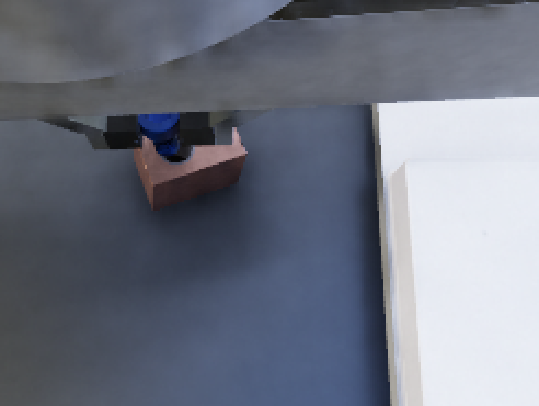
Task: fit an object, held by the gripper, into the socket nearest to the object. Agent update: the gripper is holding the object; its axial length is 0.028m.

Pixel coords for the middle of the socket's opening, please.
(176, 148)
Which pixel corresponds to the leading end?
(167, 145)
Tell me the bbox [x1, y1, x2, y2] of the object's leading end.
[154, 132, 180, 157]
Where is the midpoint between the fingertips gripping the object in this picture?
(163, 124)
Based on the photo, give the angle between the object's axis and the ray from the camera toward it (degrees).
20 degrees
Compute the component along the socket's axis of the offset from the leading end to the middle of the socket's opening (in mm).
2.3 mm
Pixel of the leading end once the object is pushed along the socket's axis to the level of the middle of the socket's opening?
(167, 148)
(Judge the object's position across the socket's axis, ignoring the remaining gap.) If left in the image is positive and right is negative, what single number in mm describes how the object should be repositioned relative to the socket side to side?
-2.9 mm
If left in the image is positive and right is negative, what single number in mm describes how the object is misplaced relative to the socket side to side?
+2.9 mm
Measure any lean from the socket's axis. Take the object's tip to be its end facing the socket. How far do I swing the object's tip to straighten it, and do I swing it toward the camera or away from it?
4°, toward the camera
